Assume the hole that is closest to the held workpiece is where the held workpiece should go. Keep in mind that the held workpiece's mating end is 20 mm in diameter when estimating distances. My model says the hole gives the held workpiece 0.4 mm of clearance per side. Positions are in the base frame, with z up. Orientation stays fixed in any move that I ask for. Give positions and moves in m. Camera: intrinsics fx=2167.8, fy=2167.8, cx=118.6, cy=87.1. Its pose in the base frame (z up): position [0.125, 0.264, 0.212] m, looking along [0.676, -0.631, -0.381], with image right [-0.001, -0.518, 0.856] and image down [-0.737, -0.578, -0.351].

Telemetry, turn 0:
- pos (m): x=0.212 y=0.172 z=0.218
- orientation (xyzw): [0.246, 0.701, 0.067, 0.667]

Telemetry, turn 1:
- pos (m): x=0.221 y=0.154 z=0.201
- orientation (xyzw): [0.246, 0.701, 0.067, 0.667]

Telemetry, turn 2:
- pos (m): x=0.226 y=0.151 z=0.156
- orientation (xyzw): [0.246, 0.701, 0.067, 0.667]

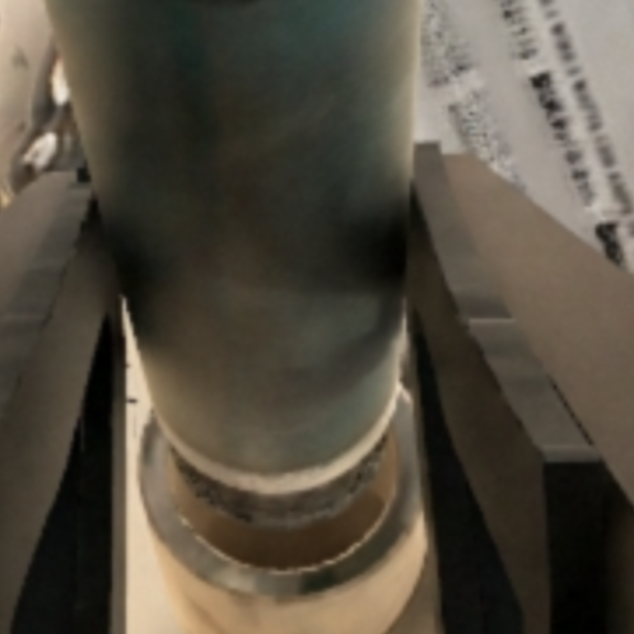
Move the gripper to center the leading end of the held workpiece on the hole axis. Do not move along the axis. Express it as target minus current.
x=0.000 y=0.000 z=0.000
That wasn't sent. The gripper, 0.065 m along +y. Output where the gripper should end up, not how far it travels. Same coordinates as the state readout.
x=0.226 y=0.216 z=0.156
